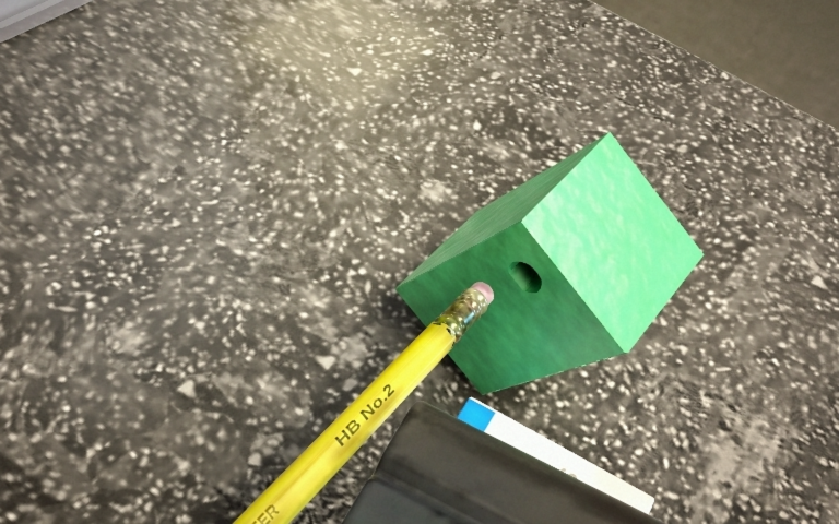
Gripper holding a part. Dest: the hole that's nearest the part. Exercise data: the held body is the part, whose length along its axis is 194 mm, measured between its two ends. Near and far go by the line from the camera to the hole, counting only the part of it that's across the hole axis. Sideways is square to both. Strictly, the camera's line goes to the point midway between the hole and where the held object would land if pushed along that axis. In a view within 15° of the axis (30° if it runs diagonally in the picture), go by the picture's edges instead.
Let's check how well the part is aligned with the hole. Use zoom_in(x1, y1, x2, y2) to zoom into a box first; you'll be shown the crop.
zoom_in(390, 200, 590, 400)
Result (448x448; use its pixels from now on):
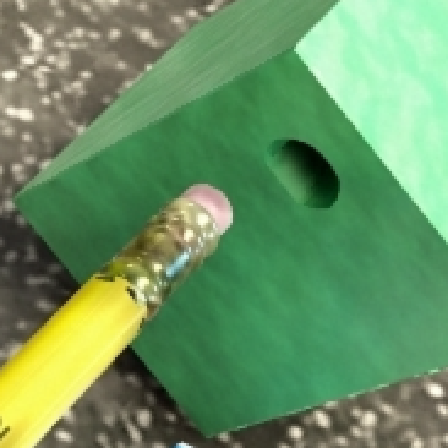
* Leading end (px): (210, 205)
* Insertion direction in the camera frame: [0.61, -0.57, 0.55]
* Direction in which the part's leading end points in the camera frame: [0.54, -0.49, 0.68]
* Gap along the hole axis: 7.2 mm
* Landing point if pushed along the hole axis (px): (247, 167)
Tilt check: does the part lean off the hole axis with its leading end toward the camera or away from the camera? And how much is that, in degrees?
Away, 10°
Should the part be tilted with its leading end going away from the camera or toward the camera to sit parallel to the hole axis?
Toward
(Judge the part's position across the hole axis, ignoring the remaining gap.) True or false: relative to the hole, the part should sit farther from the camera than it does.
False
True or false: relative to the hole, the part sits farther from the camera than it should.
True
